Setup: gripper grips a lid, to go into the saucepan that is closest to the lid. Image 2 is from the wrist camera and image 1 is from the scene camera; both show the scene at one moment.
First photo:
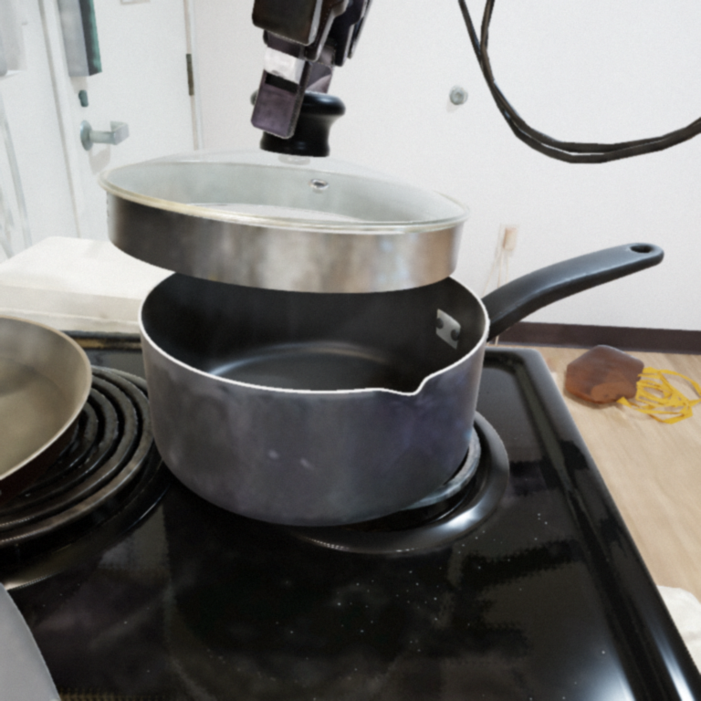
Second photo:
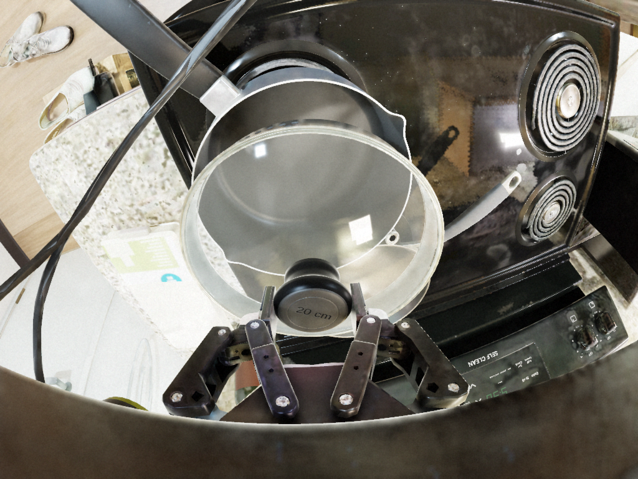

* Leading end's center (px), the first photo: (287, 241)
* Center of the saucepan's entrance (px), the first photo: (315, 303)
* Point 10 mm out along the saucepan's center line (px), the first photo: (315, 288)
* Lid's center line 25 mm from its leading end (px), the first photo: (291, 198)
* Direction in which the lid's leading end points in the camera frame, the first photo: [-0.11, 0.92, 0.38]
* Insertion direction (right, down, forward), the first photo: [-0.04, 0.87, 0.48]
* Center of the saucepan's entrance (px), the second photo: (305, 195)
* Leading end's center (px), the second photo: (311, 236)
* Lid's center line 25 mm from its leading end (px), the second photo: (311, 255)
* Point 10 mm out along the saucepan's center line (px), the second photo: (307, 201)
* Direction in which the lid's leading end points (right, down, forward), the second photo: [-0.03, -0.60, 0.80]
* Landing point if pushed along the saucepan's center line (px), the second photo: (305, 211)
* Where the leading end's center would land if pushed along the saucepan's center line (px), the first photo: (288, 299)
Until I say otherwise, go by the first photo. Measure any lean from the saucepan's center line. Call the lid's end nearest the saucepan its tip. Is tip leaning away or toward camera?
toward
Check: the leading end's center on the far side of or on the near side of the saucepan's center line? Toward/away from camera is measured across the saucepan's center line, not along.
Far side
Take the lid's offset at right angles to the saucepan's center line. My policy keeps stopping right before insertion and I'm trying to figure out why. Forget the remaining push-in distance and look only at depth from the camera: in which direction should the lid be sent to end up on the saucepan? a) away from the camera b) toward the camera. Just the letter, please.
b
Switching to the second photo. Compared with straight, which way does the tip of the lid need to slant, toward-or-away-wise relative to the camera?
Toward the camera
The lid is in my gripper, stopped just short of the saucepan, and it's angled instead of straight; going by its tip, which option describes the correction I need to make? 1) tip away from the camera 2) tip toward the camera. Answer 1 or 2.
2
